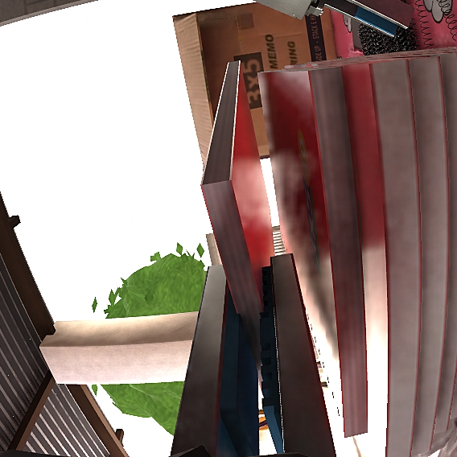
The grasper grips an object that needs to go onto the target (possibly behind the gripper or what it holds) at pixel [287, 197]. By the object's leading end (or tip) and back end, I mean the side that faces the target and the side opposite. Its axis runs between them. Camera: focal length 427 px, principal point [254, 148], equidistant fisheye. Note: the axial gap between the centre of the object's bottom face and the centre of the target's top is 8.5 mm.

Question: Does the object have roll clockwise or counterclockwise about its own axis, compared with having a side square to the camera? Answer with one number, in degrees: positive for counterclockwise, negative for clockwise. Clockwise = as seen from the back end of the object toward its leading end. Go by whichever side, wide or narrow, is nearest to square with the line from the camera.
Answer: -28
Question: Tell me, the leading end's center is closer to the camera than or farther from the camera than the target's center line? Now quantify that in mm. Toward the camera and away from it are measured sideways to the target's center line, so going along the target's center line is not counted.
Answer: Can't tell exactly from this view: somewhere between 9 mm farther and 24 mm farther. I'd look again from closer, or from another side.
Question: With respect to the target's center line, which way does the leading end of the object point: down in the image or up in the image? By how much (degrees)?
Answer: 1° up
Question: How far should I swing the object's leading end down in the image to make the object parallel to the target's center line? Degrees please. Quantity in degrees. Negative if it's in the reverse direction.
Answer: 1
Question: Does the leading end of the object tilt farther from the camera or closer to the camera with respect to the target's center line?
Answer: Closer
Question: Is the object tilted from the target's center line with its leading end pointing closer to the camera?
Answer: Yes
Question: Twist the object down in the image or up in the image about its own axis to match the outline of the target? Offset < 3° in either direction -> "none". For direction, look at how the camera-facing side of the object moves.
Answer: Up
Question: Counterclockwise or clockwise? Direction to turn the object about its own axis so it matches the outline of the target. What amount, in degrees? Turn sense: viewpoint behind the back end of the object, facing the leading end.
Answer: 11° counterclockwise
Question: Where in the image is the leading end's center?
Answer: [260, 202]
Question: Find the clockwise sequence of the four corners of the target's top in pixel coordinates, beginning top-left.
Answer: [256, 71], [308, 68], [344, 440], [280, 237]
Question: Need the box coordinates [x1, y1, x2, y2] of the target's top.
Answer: [256, 68, 344, 440]
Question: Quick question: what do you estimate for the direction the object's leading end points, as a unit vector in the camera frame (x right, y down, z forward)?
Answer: [0.98, -0.18, -0.05]
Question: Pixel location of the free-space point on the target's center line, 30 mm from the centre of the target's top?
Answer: [195, 211]
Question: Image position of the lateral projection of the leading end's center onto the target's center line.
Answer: [261, 201]
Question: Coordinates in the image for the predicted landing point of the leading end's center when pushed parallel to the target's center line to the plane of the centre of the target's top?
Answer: [284, 198]
